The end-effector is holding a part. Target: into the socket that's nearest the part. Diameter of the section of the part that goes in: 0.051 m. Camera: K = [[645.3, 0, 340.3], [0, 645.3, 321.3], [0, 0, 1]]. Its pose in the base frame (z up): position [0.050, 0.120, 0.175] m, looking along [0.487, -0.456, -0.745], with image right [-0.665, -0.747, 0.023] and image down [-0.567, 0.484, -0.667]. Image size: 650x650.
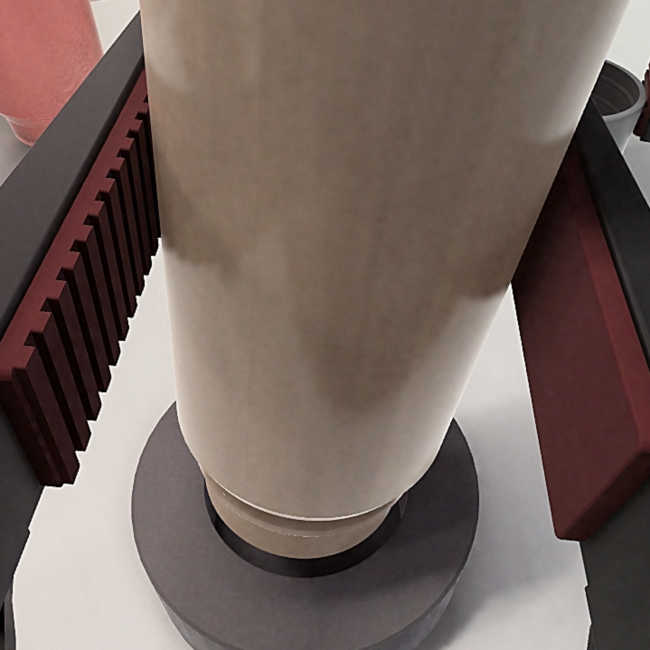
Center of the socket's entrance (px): (307,474)
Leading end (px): (302,466)
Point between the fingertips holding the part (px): (354,99)
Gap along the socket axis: 11.9 mm
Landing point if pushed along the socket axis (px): (303,489)

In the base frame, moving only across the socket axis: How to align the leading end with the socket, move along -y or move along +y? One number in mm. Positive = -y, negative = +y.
3.3

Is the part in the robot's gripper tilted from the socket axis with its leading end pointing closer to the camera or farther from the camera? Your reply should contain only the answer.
Closer

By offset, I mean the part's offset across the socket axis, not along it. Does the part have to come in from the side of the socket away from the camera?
No

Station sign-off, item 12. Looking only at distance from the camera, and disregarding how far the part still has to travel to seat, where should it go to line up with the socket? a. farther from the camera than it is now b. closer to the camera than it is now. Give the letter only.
a

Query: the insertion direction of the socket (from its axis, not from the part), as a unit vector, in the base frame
[0.00, 0.00, -1.00]

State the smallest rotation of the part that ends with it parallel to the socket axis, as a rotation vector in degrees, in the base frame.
[-6, 2, 0]

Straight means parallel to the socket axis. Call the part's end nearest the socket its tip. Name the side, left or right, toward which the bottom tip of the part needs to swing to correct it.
right

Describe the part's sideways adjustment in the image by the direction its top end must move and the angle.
Left, 6°
